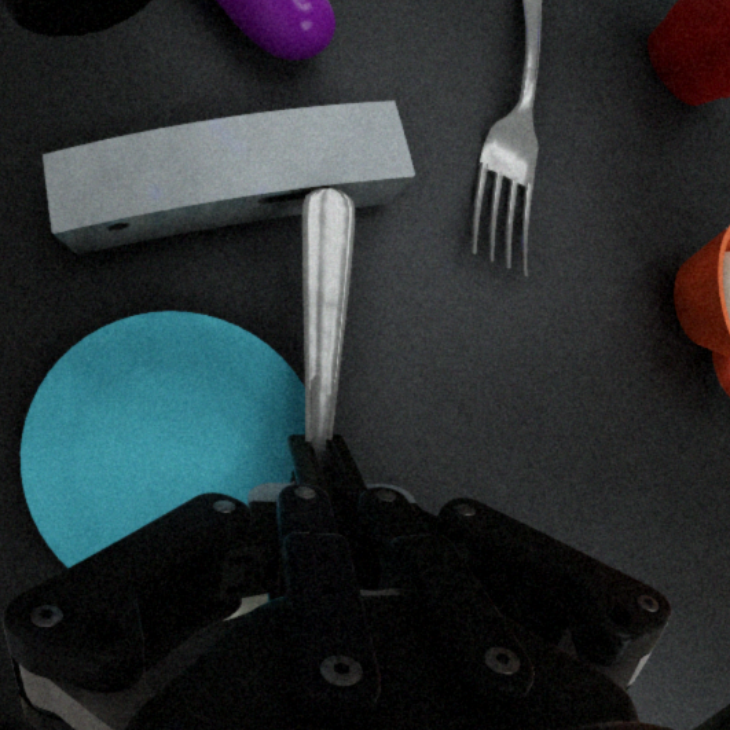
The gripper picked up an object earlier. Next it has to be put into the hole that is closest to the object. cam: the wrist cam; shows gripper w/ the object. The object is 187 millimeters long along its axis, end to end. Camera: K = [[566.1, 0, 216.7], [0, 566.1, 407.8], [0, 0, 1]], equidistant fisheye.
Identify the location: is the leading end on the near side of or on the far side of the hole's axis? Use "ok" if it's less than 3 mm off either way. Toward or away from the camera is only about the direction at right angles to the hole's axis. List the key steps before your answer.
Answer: Leading end at [329, 189], hole at [296, 196]
Gap along the axis ≈ 2.0 mm
Pushed straight in, it lands at [328, 182]
Its miss has a component of 7.1 px to the near side
Scale that way ≈ 0.95 px/mm
Offset = 7.1 / 0.95 = 7.5 mm
So: Near side
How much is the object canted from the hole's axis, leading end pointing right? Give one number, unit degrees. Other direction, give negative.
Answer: 13
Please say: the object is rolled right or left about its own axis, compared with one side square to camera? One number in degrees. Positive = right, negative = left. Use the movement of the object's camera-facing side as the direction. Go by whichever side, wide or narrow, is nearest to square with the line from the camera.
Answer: 11
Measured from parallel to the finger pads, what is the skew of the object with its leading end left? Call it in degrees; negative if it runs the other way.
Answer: 0
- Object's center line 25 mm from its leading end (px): [326, 270]
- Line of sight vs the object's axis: 73 degrees
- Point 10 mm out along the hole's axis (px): [302, 226]
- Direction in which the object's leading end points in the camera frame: [0.05, -0.99, -0.10]
